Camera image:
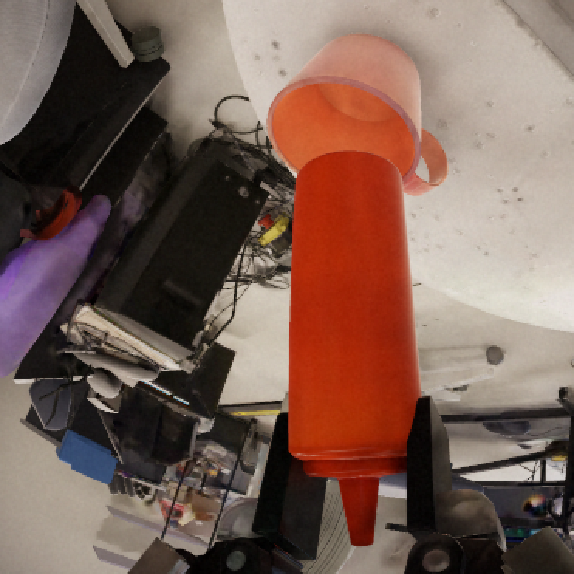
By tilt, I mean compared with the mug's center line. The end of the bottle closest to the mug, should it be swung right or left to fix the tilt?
It should be swung right.

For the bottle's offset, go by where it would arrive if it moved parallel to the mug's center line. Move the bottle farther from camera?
Yes

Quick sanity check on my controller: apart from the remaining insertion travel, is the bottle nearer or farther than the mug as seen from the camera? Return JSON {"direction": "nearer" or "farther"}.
{"direction": "nearer"}

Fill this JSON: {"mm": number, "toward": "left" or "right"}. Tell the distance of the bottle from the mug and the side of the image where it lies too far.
{"mm": 6.4, "toward": "right"}

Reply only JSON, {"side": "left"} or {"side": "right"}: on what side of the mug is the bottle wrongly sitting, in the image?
{"side": "right"}

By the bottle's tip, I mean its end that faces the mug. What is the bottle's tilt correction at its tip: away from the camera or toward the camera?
The tip needs 3° away from the camera.

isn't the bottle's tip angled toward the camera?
yes
